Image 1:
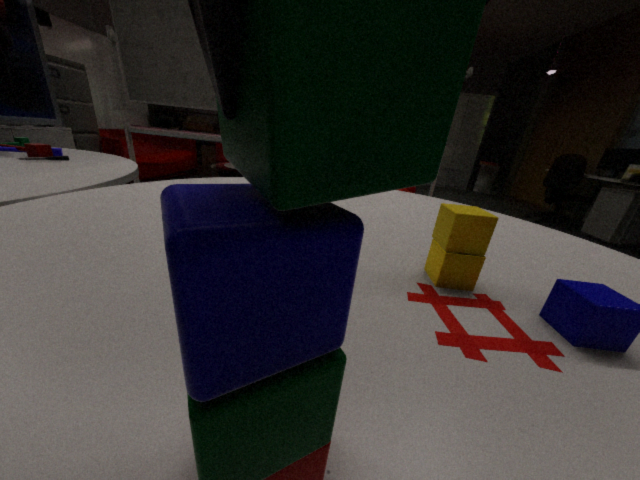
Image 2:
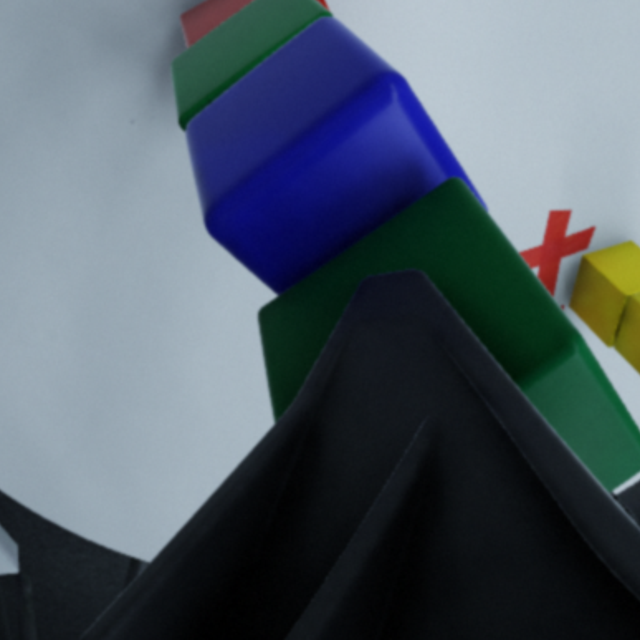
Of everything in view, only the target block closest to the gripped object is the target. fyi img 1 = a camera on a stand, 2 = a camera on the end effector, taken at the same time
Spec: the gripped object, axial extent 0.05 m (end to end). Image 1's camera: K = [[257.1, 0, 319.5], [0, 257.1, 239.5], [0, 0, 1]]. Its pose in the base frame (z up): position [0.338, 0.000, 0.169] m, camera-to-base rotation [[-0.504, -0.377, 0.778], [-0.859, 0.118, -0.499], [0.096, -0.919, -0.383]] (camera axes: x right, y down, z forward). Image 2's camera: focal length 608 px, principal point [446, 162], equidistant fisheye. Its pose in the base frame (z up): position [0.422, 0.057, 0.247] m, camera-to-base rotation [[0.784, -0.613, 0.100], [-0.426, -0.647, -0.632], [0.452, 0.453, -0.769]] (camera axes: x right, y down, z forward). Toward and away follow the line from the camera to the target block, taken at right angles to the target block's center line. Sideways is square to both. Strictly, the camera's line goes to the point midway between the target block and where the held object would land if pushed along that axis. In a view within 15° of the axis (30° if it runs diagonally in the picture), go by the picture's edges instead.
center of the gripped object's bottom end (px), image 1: [321, 171]
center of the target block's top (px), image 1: [256, 197]
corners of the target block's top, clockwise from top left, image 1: [164, 182], [293, 181], [363, 214], [172, 231]
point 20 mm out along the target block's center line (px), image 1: [256, 125]
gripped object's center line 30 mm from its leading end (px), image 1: [325, 55]
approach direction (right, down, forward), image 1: [-0.10, 0.92, 0.38]
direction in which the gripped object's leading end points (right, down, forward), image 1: [-0.04, 0.86, 0.51]
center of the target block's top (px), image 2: [365, 229]
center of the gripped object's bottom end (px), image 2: [413, 311]
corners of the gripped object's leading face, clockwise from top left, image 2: [253, 308], [454, 169], [547, 309], [382, 418]
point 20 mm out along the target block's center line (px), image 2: [403, 287]
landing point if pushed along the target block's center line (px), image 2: [397, 288]
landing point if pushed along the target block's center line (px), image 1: [318, 197]
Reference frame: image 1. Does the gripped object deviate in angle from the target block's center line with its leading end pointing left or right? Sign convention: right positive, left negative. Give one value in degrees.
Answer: 4
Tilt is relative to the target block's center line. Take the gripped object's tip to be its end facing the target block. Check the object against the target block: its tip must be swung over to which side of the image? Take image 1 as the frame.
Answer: Left
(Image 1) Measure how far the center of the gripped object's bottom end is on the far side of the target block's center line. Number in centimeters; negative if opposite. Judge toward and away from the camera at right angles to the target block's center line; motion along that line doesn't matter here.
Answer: 0.51
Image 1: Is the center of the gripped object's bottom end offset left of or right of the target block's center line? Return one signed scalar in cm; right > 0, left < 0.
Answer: 1.95
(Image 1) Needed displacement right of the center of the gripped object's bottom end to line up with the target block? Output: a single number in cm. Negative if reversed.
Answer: -1.95
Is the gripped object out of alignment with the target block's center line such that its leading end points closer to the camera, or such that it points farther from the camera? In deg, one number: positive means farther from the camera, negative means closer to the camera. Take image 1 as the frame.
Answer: 8
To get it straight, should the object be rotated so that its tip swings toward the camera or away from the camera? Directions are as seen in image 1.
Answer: Toward the camera
